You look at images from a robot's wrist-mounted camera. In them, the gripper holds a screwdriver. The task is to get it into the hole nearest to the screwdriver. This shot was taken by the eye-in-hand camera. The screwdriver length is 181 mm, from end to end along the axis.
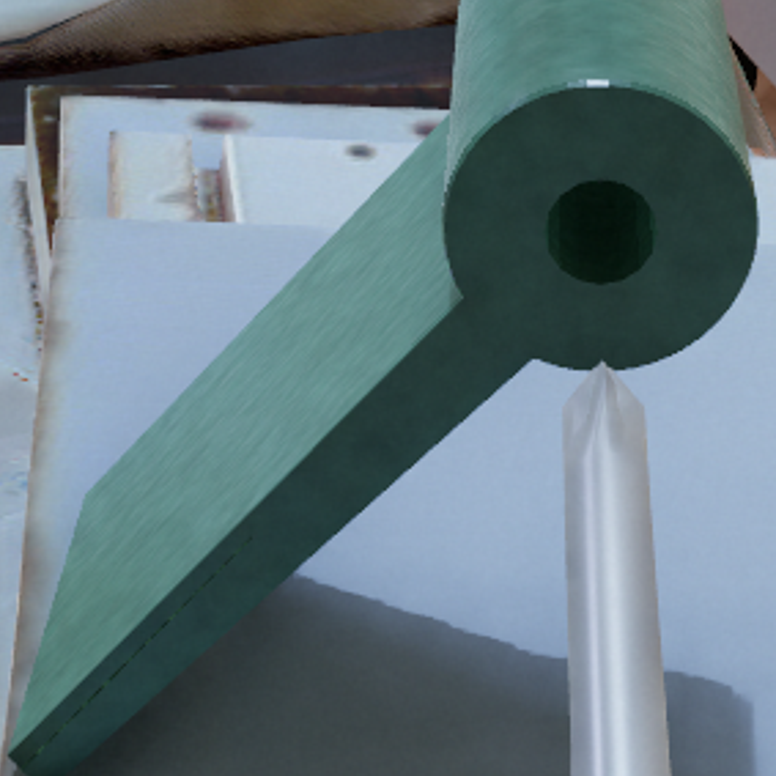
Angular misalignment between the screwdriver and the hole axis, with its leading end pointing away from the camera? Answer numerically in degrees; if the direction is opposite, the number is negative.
-5
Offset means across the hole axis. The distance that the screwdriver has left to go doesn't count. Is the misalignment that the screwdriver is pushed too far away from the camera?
No
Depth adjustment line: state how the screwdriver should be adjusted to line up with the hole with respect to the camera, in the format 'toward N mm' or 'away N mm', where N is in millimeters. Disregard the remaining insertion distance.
away 2 mm
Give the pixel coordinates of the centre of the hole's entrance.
(600, 232)
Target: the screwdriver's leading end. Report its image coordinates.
(602, 366)
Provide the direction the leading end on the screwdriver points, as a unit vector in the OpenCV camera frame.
[-0.06, -0.55, 0.83]
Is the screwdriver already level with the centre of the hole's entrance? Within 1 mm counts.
No
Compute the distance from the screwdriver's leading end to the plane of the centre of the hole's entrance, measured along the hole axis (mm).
24 mm
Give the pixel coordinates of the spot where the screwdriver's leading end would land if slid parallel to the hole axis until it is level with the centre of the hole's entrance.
(595, 209)
